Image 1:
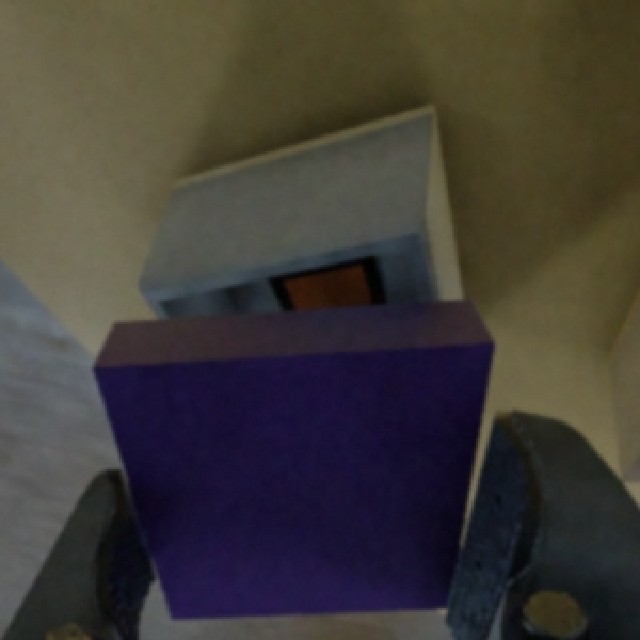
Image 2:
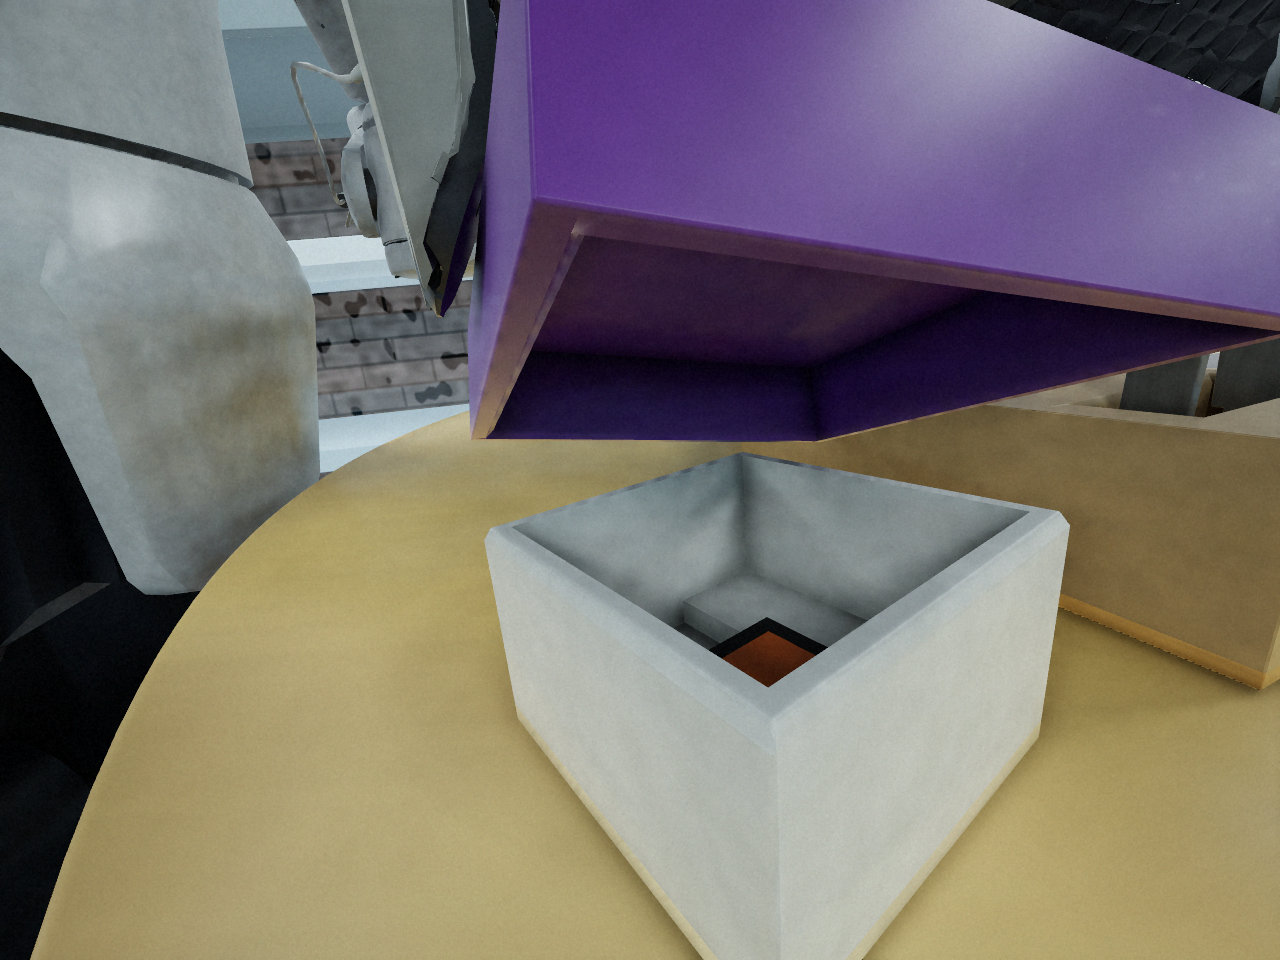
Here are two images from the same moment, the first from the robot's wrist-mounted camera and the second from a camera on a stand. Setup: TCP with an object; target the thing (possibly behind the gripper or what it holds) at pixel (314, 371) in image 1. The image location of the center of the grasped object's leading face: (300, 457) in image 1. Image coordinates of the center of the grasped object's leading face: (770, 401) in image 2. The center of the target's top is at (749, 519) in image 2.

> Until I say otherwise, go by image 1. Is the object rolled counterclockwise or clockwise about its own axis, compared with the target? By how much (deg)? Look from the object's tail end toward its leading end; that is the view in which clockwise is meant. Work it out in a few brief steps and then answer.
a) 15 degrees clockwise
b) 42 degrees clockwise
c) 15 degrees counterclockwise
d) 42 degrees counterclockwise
Across its leading end, its midline runs from (152, 465) to (452, 449)
Matched to the target, that would run from (165, 495) to (451, 415)
So it's rolled about 15° clockwise
=> a

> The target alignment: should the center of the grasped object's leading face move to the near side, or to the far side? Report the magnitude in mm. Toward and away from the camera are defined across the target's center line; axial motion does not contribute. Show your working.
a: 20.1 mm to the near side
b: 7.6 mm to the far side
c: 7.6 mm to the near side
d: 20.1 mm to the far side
Image 1: leading end at (300, 457), target at (314, 371)
Image 2: leading end at (770, 401), target at (749, 519)
Let g be the gap along the axis, d the offset away from image 1's camera, and s the offset to the right in image 1
s ≈ 0.1 mm
In image 1 it looks 18.4 mm out along the axis: 0.74 g + 0.67 d = 18.4
In image 2 it looks 14.1 mm out along the axis: 0.93 g - 0.34 d + 0.13 s = 14.1
Solving: g = 17.9 mm, d = 7.6 mm
=> c

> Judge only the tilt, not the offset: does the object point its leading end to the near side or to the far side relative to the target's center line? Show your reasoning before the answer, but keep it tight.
If it were straight, the object would be seen about 55° from end-on
It's seen about 36° from end-on
Its tail end leans 55 - 36 = 19° to the near side, so its leading end points to the far side
=> Far side

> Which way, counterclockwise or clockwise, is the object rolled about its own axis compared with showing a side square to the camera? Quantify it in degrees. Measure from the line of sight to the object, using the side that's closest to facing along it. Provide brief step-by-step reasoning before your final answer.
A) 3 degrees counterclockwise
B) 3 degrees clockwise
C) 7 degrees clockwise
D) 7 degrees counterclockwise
Across its leading end, its midline runs from (152, 465) to (452, 449)
Square to the camera, that would run from (151, 459) to (451, 455)
So it's rolled about 3° counterclockwise
=> A

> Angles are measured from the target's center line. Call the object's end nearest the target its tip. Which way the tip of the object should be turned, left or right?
It should be turned to the right.
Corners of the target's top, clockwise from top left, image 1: (135, 291), (423, 226), (464, 437), (249, 458)
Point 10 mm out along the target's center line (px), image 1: (308, 406)
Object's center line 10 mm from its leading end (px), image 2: (764, 319)
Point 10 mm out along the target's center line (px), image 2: (747, 451)
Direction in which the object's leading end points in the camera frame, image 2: [0.05, 1.00, -0.07]
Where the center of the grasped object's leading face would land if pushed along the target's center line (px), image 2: (773, 539)
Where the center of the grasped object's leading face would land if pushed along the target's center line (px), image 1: (311, 394)

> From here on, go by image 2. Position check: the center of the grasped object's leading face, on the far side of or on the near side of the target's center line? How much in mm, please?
7.0 mm to the near side
